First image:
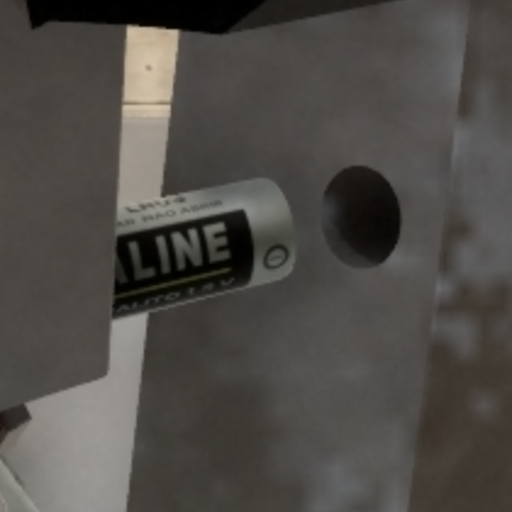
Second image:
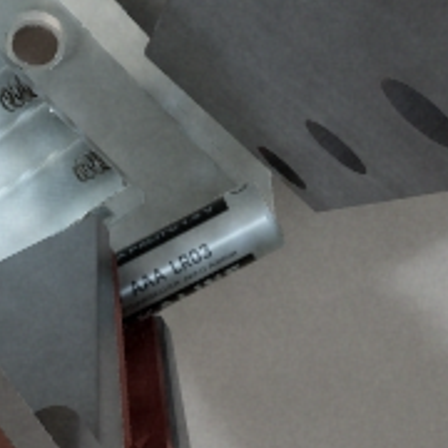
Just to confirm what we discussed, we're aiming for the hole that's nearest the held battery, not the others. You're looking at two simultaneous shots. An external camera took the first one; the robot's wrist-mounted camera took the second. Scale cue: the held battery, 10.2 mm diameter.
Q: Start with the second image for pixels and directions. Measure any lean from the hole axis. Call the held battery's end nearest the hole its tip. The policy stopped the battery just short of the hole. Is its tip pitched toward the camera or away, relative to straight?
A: Its tip is pitched toward the camera.
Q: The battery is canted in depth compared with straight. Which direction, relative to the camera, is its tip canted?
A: Toward the camera
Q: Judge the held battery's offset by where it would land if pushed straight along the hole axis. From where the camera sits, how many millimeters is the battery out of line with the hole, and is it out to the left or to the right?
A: 0.7 mm, to the left
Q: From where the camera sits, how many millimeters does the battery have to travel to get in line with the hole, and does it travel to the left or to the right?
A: 0.7 mm, to the right
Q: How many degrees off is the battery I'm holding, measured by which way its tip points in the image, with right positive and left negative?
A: 20.8°
